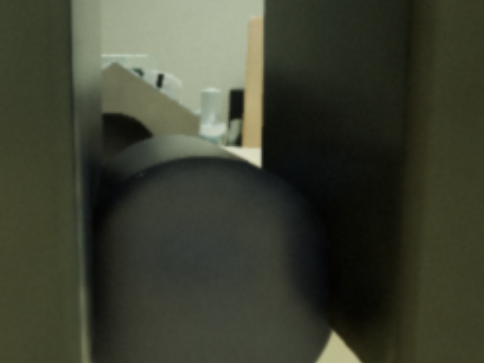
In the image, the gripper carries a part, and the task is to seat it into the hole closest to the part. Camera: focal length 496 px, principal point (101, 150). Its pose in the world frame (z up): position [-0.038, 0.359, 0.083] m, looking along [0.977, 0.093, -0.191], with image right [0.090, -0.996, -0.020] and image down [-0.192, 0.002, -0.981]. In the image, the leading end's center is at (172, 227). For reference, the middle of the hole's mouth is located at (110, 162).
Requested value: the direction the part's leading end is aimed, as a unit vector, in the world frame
[0.99, 0.06, -0.09]
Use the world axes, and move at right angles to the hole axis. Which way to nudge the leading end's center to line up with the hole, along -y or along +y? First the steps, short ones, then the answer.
Move right ≈ -5.1 mm, along [0.07, -1.00, -0.02]
Move down in the image ≈ 3.5 mm, along [0.00, 0.02, -1.00]
y: -5.1 × -1.0 + 3.5 × 0.02 = 5.2 mm
So: +y
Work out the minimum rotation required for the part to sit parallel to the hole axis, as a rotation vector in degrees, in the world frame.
[0, -5, 1]
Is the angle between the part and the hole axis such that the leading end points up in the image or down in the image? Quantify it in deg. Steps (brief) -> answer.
Leading end at (172, 227)
10 mm back along its center line: (190, 268)
If it were straight, that would be at (192, 281)
The difference has a component of 13.0 px up in the image
At about 14.48 px/mm, that's 13.0 / 14.48 = 0.9 mm
Its back end leans asin(0.9 / 10) = 5° that way, so its leading end points down in the image
So: down, 5°
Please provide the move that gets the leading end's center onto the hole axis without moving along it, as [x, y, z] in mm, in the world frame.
[-0.4, 5.2, -3.4]
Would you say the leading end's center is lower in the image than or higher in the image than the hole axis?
higher
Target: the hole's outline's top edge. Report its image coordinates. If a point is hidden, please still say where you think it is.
(111, 112)
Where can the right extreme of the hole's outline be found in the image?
(160, 162)
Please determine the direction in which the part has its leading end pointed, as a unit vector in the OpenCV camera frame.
[0.03, -0.10, 0.99]
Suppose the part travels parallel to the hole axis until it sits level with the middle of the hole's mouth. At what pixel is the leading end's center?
(141, 141)
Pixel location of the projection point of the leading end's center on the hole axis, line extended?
(112, 266)
